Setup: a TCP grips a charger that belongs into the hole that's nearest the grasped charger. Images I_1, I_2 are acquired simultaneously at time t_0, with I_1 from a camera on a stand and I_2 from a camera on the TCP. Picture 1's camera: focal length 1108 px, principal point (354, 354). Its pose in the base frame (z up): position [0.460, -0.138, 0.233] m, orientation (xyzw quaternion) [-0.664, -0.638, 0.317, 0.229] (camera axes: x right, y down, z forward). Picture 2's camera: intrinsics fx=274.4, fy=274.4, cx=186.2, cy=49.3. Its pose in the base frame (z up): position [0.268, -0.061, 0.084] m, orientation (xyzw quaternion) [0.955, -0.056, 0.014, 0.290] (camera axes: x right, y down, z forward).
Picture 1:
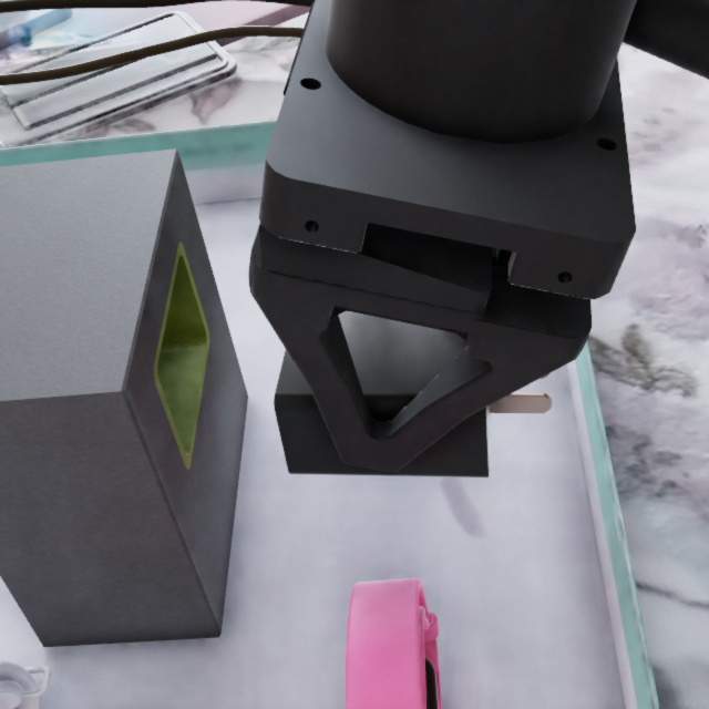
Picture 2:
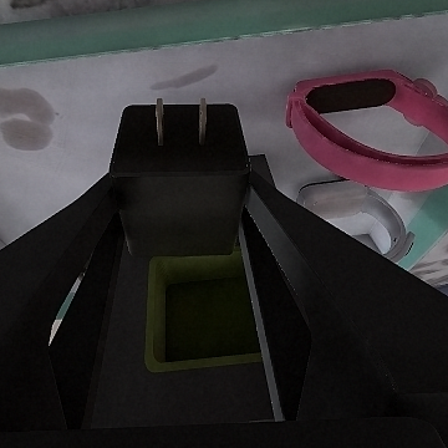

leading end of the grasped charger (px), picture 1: (293, 385)
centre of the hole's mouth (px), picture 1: (184, 353)
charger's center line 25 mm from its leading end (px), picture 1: (386, 385)
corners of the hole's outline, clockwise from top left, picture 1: (180, 249), (207, 338), (188, 461), (156, 372)
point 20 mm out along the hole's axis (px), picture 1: (263, 346)
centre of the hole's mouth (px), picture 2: (207, 300)
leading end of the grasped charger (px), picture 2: (181, 217)
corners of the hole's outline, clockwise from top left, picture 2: (155, 260), (251, 249), (274, 351), (152, 363)
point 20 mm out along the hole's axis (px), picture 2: (204, 282)
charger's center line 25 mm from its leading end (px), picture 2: (181, 183)
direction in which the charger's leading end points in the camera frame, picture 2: [0.00, 0.84, 0.54]
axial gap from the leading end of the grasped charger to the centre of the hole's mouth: 23 mm
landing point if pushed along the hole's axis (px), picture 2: (187, 241)
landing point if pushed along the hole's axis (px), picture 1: (206, 392)
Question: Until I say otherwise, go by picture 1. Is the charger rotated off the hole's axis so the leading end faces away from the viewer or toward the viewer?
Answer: away
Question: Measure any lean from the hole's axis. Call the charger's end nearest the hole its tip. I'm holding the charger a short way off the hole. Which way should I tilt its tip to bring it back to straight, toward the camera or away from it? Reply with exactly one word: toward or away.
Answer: toward
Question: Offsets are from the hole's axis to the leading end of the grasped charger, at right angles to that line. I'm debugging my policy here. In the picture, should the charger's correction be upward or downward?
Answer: Upward
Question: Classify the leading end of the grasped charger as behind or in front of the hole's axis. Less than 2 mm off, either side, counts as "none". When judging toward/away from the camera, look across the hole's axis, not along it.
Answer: behind
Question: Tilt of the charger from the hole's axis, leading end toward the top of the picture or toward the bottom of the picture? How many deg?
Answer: 5° up
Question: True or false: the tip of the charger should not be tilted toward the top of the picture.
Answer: True
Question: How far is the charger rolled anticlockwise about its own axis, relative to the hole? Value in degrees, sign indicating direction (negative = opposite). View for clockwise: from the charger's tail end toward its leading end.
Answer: -2
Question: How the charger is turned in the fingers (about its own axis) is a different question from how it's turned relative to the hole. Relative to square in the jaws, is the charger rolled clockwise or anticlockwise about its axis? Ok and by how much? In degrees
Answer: 0°
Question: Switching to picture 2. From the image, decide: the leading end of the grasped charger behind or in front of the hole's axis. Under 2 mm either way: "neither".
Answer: behind
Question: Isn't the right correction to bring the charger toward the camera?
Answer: Yes
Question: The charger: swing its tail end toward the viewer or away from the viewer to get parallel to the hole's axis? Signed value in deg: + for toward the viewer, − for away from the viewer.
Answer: 0
